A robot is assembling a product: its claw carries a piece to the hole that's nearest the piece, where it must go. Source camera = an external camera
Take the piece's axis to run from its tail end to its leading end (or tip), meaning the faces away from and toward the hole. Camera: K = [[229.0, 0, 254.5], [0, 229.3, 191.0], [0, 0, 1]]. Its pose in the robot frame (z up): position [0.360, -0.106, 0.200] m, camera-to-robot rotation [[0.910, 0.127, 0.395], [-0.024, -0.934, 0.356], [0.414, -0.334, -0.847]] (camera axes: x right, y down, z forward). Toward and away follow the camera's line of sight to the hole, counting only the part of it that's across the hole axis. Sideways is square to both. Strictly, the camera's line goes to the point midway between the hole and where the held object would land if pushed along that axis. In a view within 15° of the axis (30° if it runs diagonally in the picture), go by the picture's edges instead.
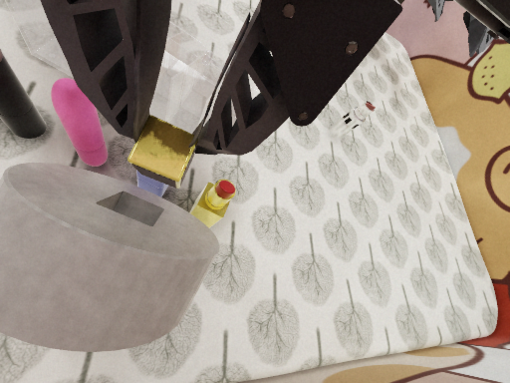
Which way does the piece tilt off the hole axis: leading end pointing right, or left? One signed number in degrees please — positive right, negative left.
+2.3

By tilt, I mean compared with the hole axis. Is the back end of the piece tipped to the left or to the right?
left

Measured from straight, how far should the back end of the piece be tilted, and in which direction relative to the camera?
13.2°, toward the camera

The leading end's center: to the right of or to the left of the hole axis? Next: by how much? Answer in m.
0.0022 m right

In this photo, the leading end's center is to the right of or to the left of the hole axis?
Right

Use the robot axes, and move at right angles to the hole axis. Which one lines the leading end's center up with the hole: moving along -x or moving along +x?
-x

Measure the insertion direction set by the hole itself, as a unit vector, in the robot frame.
[-0.31, -0.81, -0.49]

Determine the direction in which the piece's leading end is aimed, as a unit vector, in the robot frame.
[-0.27, -0.92, -0.29]

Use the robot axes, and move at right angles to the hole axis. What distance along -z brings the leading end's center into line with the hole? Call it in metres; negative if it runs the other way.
+0.0001

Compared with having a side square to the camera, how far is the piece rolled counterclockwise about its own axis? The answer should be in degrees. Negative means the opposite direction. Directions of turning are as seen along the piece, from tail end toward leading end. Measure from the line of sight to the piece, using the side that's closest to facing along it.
-7.2

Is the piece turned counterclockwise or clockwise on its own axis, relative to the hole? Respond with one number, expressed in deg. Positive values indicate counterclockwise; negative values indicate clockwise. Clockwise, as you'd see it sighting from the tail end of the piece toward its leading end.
-1.0

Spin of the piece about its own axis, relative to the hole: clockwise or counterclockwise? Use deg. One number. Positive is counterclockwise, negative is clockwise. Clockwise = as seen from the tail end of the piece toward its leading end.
-1.0

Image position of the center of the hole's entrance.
(136, 206)

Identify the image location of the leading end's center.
(157, 177)

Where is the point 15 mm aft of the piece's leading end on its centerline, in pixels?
(170, 149)

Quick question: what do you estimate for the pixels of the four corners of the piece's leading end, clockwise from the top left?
(125, 160), (179, 182), (179, 189), (139, 173)

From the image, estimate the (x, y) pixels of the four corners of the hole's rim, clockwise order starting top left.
(94, 203), (123, 190), (164, 209), (152, 227)

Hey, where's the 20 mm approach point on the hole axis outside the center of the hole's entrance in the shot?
(156, 168)

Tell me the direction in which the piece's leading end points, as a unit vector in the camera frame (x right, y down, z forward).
[-0.34, 0.92, -0.19]

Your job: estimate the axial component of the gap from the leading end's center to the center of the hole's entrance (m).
0.0163

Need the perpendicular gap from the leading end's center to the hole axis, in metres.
0.0022
